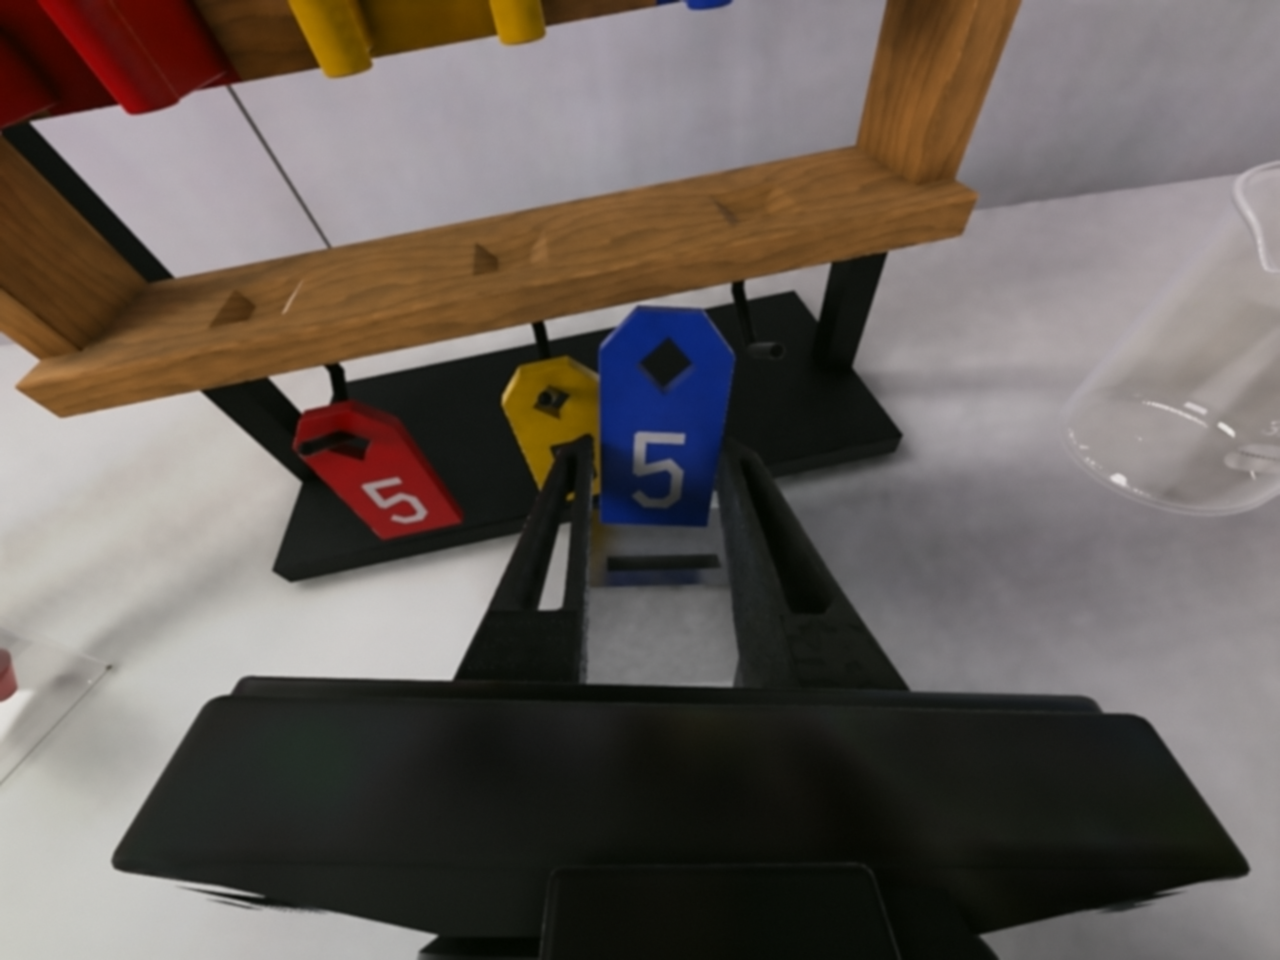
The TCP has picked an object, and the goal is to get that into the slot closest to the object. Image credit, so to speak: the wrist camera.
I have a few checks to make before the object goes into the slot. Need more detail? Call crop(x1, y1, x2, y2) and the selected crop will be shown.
crop(420, 310, 780, 670)
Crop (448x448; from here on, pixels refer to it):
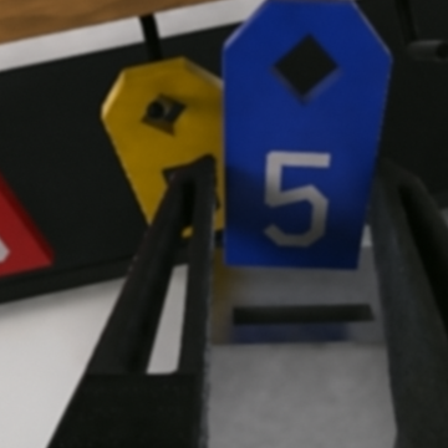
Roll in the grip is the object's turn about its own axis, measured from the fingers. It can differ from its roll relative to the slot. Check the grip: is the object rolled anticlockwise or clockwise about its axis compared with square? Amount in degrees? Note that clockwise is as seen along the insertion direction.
clockwise, 1°
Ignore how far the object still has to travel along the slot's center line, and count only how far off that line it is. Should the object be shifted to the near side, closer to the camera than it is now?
Yes
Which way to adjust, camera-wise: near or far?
Near.
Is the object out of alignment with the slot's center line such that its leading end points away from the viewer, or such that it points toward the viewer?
away
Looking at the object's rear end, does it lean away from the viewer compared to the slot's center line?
no
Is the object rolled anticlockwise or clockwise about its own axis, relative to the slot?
clockwise
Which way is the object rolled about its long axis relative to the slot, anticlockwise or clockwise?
clockwise
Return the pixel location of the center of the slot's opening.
(303, 314)
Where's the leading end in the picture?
(290, 261)
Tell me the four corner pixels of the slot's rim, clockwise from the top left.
(232, 306), (369, 303), (375, 321), (232, 325)
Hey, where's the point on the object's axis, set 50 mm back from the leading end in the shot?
(307, 44)
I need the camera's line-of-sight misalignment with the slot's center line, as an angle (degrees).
50°
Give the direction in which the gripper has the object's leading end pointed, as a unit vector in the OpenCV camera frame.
[-0.04, 0.83, 0.56]
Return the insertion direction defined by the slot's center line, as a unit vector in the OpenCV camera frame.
[-0.03, 0.87, 0.50]
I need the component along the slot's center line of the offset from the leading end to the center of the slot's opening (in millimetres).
7.5 mm
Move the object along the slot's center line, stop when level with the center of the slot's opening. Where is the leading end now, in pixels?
(289, 288)
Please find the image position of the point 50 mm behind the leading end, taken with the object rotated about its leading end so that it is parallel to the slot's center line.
(303, 39)
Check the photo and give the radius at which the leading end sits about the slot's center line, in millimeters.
9.6 mm
